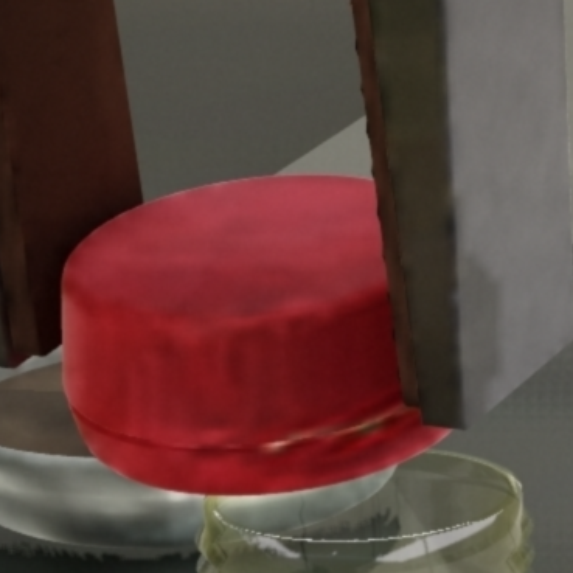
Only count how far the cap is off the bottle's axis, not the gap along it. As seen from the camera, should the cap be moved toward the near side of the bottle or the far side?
near
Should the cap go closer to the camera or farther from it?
Closer
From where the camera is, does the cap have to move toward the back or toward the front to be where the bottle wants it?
front
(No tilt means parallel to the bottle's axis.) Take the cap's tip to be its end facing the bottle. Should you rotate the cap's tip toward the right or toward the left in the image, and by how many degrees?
Toward the left, 4°
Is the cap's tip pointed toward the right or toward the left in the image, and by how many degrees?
Toward the right, 4°
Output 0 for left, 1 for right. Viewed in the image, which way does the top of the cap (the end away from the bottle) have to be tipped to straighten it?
1
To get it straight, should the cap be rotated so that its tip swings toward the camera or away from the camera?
Toward the camera
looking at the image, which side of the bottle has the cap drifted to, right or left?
left
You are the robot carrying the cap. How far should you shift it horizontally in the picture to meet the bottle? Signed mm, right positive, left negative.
+7 mm
